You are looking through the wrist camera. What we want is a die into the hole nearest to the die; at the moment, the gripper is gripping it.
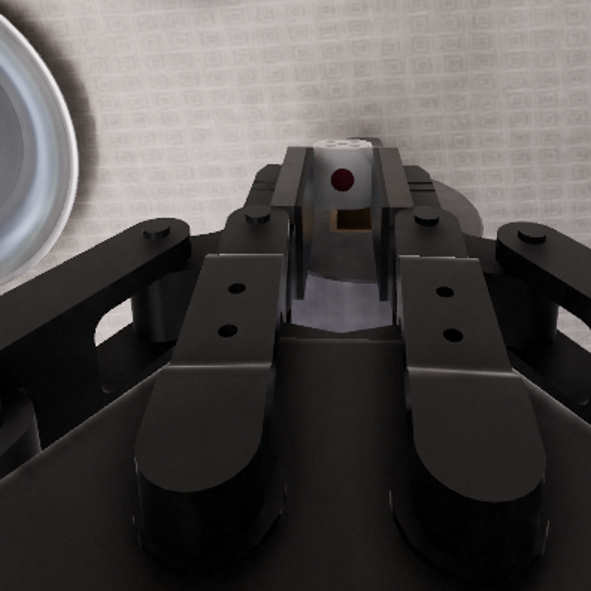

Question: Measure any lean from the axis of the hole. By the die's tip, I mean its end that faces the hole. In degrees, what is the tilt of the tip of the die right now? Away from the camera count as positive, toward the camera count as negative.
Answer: -12°
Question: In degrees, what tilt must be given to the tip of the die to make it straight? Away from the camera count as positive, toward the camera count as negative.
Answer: +12°
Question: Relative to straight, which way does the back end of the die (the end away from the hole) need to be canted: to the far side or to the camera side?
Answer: Camera side
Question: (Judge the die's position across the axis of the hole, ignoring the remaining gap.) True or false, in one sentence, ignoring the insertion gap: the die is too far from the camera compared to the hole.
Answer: False, it is not too far from the camera.
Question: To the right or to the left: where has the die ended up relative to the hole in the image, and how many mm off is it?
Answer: To the left, 6.9 mm
